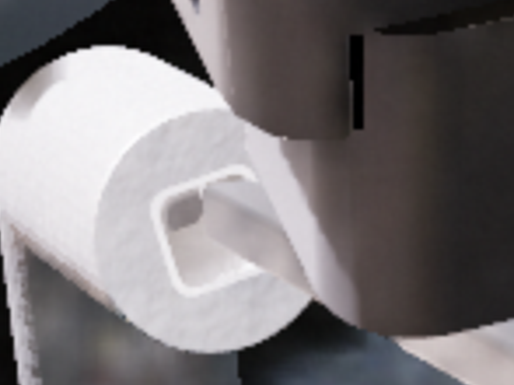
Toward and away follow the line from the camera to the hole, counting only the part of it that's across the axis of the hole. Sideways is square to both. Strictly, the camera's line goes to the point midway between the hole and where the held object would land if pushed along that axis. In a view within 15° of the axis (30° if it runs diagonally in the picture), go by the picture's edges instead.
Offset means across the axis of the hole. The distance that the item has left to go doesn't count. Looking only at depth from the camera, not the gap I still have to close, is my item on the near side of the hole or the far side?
It's on the near side.
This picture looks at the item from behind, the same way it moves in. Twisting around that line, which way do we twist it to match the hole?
Counterclockwise.
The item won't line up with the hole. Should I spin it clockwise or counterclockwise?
Spin it 12° counterclockwise.
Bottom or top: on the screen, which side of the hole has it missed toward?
top
